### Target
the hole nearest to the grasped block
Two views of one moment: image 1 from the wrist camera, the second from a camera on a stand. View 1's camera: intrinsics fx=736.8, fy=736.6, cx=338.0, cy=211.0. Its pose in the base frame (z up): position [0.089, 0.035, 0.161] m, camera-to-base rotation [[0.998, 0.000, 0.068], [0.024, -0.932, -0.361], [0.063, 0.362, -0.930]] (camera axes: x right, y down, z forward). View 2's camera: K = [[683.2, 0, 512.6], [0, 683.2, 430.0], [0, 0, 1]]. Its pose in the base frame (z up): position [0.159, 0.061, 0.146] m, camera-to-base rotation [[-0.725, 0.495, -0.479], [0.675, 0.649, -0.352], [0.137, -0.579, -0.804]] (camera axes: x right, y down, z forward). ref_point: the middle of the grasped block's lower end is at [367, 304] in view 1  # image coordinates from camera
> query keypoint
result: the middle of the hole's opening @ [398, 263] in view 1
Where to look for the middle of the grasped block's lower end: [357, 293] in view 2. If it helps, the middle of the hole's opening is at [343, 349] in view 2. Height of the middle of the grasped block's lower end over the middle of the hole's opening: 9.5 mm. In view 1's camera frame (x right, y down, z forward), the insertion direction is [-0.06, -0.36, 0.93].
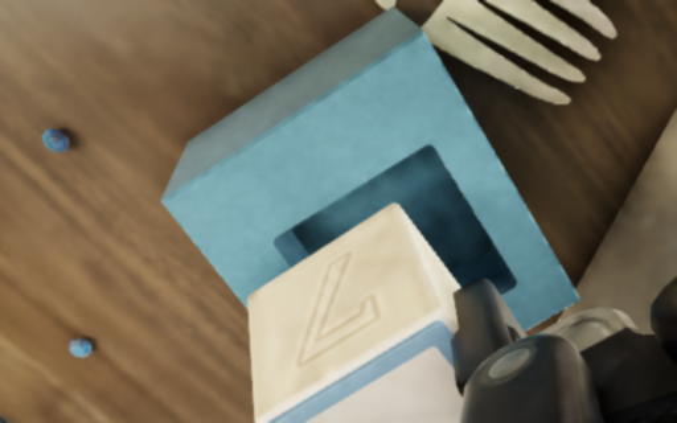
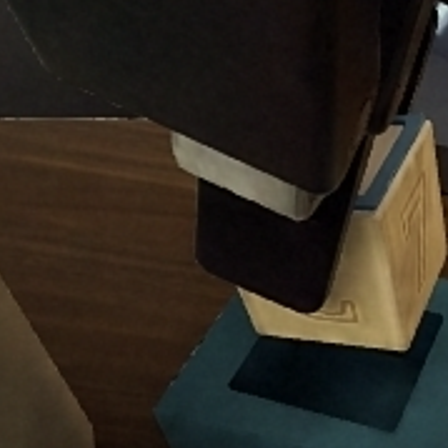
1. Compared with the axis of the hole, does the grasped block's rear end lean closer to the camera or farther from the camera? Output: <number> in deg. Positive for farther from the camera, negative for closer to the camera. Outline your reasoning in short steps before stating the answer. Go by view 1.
Leading end at [367, 304]
20 mm back along its center line: [391, 384]
If it were straight, that would be at [380, 369]
The difference has a component of 18.3 px farther from the camera
At about 5.65 px/mm, that's 18.3 / 5.65 = 3.2 mm
Its rear end leans asin(3.2 / 20) = 9° that way, so its leading end points closer to the camera
So: 9

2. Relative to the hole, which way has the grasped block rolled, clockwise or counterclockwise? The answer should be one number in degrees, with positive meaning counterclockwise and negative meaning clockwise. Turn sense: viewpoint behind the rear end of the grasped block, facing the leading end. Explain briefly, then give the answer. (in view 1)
Across its leading end, its midline runs from [297, 348] to [440, 258]
Matched to the hole, that would run from [295, 346] to [441, 260]
So it's rolled about 2° counterclockwise
So: 2

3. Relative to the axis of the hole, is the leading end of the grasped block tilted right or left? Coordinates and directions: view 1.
Left

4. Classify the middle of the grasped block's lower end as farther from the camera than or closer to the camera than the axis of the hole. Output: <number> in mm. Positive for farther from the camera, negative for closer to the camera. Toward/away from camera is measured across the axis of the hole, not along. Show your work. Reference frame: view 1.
View 1: leading end at [367, 304], hole at [398, 263]
View 2: leading end at [357, 293], hole at [343, 349]
Let g be the gap along the axis, d the offset away from view 1's camera, and s the offset to the right in view 1
s ≈ -7.2 mm
In view 1 it looks 5.2 mm out along the axis: 0.45 g + 0.89 d + 0.05 s = 5.2
In view 2 it looks 11.0 mm out along the axis: 0.67 g + 0.51 d - 0.54 s = 11.0
Solving: g = 9.5 mm, d = 1.4 mm
So: 1.4
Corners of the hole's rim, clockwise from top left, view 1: [270, 240], [430, 140], [519, 284], [369, 371]
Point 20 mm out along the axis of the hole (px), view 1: [415, 316]
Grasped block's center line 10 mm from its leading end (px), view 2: [346, 251]
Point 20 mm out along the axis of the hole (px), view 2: [336, 275]
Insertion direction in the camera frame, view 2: [-0.14, 0.58, 0.80]
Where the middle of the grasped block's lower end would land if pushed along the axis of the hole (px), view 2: [359, 326]
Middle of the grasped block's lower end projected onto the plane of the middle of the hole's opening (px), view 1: [362, 280]
